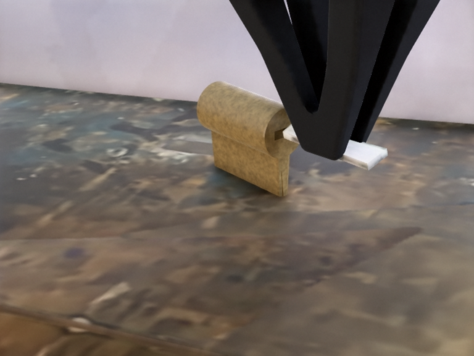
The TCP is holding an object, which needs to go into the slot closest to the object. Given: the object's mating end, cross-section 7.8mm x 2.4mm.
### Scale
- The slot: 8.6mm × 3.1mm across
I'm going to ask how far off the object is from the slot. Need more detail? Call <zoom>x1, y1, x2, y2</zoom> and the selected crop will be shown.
<zoom>240, 90, 340, 190</zoom>
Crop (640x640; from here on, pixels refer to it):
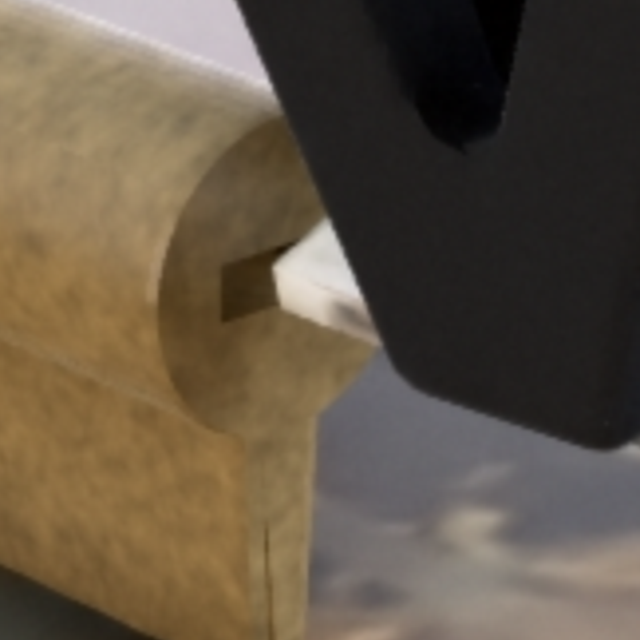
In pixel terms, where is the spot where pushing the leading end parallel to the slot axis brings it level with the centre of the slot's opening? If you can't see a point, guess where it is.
(276, 246)
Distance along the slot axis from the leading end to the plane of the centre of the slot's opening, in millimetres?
2 mm
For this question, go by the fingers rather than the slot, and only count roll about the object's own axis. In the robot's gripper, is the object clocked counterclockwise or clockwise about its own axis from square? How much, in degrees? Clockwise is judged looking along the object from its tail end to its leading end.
11 degrees counterclockwise
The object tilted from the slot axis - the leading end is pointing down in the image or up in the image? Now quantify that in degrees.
3 degrees down
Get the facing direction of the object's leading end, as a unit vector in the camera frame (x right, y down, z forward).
[-0.67, -0.26, 0.69]
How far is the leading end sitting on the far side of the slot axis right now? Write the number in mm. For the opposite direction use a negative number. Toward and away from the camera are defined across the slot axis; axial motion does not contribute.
-1
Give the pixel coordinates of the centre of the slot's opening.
(284, 274)
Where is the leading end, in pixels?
(300, 255)
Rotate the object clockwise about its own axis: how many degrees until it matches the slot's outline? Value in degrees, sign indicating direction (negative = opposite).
12
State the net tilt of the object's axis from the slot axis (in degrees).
4
